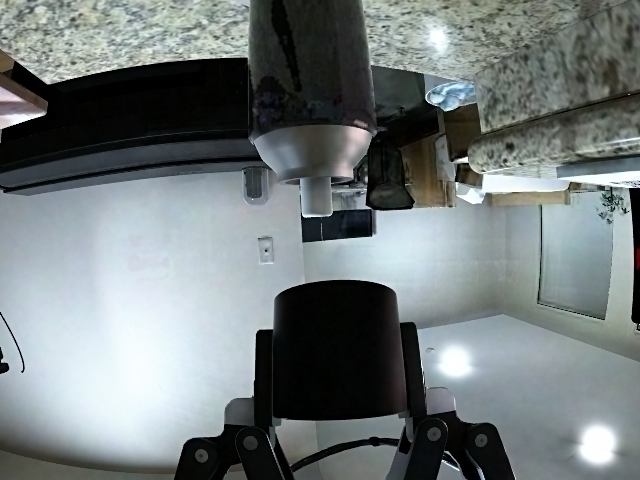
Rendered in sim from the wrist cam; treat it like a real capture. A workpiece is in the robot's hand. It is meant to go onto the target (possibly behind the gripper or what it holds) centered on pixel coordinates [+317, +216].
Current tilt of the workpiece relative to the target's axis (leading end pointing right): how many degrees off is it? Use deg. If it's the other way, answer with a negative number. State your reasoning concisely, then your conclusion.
Leading end at (335, 302)
30 mm back along its center line: (338, 374)
If it were straight, that would be at (338, 365)
The difference has a component of 1.2 px left
At about 2.39 px/mm, that's 1.2 / 2.39 = 0.5 mm
Its back end leans asin(0.5 / 30) = 1° that way, so its leading end points right
Answer: 1
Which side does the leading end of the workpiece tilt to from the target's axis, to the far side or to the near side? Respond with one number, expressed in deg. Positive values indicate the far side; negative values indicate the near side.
34
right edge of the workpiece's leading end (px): (395, 299)
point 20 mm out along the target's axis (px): (320, 267)
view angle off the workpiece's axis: 72°
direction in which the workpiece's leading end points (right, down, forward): [-0.02, -0.87, 0.49]
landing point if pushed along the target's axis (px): (330, 215)
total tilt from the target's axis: 34°
